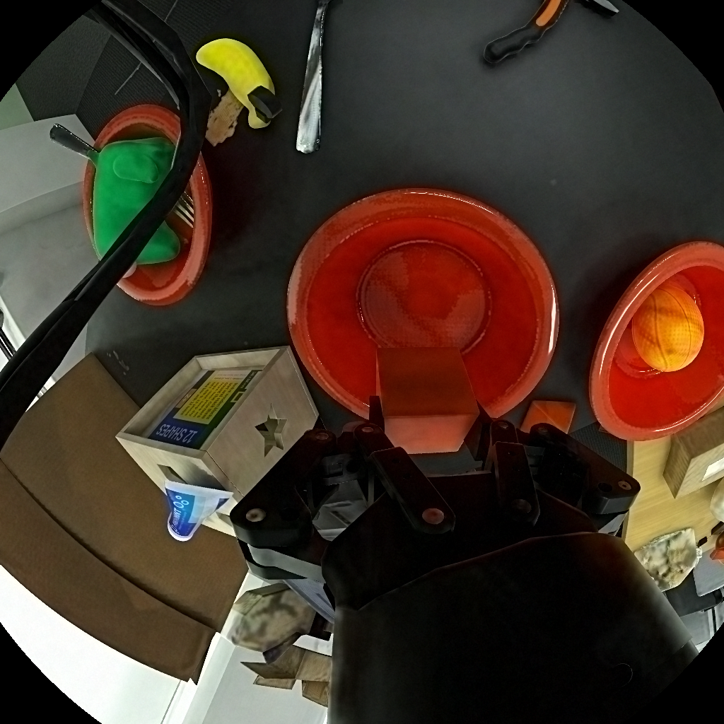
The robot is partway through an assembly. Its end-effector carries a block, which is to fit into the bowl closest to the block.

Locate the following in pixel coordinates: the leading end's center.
[414, 371]
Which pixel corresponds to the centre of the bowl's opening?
[416, 338]
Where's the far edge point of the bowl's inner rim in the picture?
[400, 421]
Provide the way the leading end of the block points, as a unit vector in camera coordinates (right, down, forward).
[0.01, -0.78, 0.63]
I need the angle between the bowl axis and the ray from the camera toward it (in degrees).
31°
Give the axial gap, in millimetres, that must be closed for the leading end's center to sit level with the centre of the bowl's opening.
13.2 mm
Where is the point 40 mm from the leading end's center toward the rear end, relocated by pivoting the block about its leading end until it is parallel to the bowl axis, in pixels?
[404, 418]
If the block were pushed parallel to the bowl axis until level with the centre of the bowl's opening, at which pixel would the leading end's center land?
[416, 359]
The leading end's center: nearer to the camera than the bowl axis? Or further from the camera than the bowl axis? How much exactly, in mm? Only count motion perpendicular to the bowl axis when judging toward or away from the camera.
Further, 15.3 mm
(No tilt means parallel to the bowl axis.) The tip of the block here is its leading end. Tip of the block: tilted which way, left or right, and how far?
14° to the left
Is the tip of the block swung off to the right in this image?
No.
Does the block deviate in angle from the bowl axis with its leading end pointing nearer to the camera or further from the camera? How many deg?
Nearer, 15°
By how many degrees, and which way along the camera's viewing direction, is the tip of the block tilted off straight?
15° toward the camera
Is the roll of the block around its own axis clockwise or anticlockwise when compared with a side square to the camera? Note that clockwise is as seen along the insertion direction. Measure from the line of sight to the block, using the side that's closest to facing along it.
Clockwise
